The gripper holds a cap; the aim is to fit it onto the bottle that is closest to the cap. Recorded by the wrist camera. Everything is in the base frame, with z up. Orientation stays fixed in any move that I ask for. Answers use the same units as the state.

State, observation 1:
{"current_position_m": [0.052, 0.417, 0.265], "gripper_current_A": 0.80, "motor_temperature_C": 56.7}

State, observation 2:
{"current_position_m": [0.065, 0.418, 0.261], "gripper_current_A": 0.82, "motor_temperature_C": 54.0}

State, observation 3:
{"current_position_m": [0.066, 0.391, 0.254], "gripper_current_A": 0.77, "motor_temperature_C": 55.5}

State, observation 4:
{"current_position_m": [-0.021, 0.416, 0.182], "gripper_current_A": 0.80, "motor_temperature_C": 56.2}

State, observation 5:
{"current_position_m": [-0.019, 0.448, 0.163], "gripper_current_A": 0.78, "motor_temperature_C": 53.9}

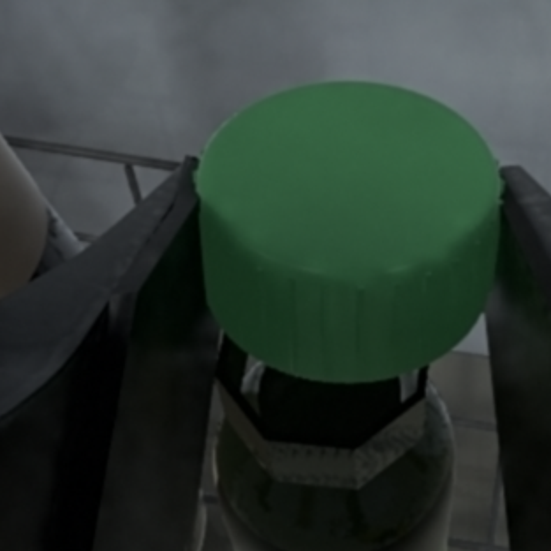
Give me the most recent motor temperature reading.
53.9 C
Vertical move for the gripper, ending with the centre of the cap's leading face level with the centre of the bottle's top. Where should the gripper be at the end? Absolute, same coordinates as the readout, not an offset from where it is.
[-0.019, 0.448, 0.147]
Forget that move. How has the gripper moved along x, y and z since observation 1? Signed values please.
[-0.071, 0.031, -0.102]
